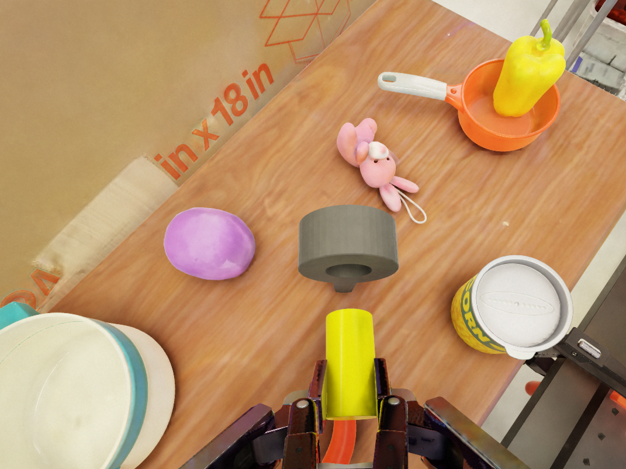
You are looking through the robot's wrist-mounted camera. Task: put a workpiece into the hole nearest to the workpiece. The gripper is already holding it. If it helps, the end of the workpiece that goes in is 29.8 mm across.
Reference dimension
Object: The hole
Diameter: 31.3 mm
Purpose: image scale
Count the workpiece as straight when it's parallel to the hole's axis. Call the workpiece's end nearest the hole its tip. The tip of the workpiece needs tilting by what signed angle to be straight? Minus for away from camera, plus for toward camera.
+13°
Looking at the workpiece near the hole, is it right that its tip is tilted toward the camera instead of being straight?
No
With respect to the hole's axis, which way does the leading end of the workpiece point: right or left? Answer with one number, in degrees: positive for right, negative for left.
-1
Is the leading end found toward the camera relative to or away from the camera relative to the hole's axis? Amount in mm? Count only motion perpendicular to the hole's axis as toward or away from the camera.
Unclear from this view: somewhere between 4.0 mm toward and 6.0 mm away. I'd look again from closer, or from another side.
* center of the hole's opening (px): (348, 271)
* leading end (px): (349, 317)
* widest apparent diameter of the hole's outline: 47 px
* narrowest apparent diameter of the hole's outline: 13 px
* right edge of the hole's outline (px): (372, 270)
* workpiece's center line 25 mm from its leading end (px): (350, 356)
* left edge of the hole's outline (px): (325, 271)
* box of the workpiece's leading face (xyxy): [326, 308, 372, 325]
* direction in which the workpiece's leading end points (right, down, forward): [-0.04, -0.88, 0.48]
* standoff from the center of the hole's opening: 30.5 mm
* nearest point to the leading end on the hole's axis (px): (349, 316)
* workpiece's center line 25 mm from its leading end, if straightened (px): (350, 357)
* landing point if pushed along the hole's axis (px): (348, 271)
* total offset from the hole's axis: 2.0 mm
